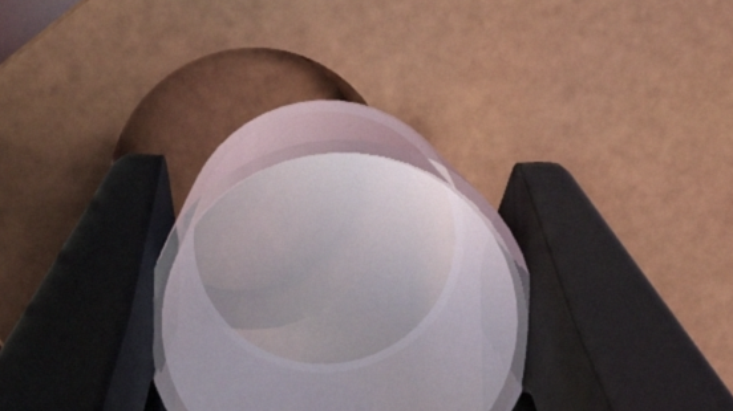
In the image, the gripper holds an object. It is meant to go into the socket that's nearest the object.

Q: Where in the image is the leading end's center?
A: (323, 241)
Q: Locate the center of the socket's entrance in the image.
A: (253, 193)
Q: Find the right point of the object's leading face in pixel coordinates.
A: (466, 243)
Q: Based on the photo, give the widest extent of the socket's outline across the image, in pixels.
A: 287
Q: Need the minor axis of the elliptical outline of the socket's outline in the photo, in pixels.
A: 280
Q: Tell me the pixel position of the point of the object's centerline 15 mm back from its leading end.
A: (331, 291)
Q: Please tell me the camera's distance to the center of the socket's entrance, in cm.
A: 9.7 cm
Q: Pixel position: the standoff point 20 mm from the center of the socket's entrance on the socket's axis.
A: (272, 237)
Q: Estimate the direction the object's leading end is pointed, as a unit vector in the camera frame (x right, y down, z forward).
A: [0.04, -0.24, 0.97]
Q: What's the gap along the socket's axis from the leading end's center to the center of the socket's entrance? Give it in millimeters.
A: Hard to tell when looking along the axis: roughly 5 to 16 mm. A look from the side would settle it.
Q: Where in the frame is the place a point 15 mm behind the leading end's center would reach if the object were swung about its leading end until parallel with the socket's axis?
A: (354, 288)
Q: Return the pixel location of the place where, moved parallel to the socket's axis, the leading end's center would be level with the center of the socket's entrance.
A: (305, 215)
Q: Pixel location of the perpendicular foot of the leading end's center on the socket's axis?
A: (263, 217)
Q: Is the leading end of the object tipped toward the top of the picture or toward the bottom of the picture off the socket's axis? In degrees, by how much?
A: 1 degree up
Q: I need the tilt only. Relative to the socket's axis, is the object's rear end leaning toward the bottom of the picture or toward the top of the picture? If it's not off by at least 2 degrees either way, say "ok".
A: ok
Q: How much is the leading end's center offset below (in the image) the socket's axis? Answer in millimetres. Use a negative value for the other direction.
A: +2
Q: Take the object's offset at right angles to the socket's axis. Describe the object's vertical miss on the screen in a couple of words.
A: Too far down
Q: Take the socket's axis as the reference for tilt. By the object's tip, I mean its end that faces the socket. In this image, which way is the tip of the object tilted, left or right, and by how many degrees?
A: Right, 6 degrees
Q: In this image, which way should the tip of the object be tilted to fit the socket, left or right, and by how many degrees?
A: Left, 6 degrees
